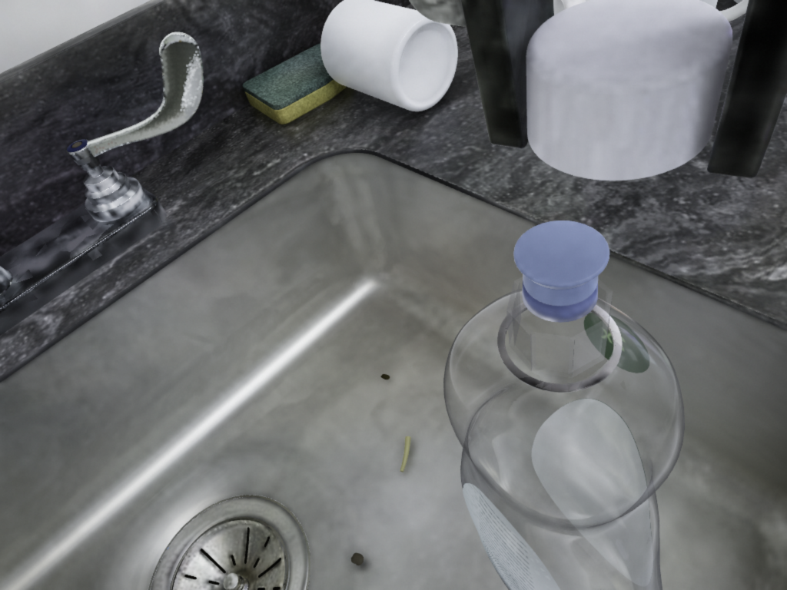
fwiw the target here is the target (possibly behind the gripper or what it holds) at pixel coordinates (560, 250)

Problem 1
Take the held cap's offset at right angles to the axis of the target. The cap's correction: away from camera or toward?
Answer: Toward the camera.
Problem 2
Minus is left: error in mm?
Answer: 9 mm
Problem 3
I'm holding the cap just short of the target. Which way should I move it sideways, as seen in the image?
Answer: Left.
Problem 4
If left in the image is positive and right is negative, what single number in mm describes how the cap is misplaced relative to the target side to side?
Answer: -9 mm
